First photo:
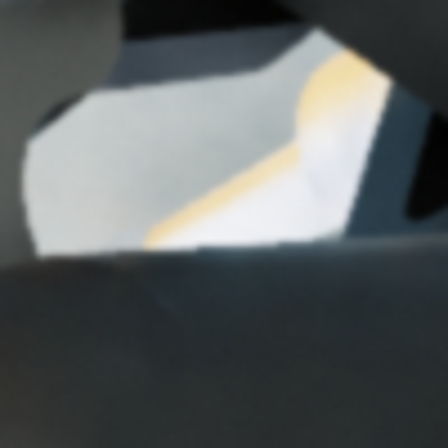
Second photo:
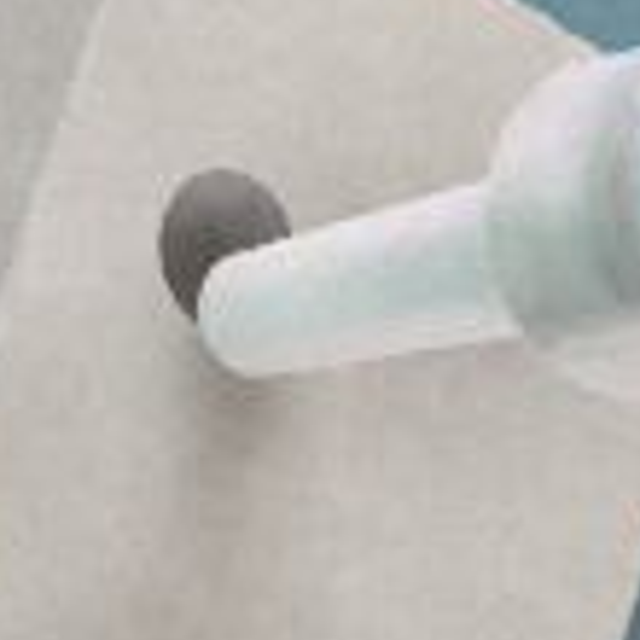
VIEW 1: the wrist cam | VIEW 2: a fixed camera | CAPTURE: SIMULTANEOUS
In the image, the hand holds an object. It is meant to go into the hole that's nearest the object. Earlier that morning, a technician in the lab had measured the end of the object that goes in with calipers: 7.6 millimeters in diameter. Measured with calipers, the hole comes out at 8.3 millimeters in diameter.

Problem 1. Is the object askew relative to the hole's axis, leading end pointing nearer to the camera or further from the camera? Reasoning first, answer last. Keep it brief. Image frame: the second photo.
If it were straight, the object would be seen about 37° from end-on
It's seen about 36° from end-on
Its rear end leans 37 - 36 = 1° nearer to the camera, so its leading end points further from the camera
Final answer: Further
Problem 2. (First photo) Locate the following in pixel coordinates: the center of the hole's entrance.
(142, 278)
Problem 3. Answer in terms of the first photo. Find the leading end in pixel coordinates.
(173, 258)
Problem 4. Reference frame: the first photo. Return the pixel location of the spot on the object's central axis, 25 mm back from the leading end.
(343, 171)
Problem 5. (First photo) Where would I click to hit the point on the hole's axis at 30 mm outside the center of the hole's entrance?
(347, 160)
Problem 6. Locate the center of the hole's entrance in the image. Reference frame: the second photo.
(227, 252)
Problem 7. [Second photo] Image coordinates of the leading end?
(248, 315)
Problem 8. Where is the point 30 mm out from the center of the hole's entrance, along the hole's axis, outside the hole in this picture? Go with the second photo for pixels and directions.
(612, 175)
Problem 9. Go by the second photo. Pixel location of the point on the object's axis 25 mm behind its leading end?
(554, 245)
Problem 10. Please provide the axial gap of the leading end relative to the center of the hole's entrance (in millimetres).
0.8 mm
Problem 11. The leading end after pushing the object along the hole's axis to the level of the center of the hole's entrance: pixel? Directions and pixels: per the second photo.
(238, 317)
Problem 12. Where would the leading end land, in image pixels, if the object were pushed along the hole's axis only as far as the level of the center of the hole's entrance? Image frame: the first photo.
(168, 261)
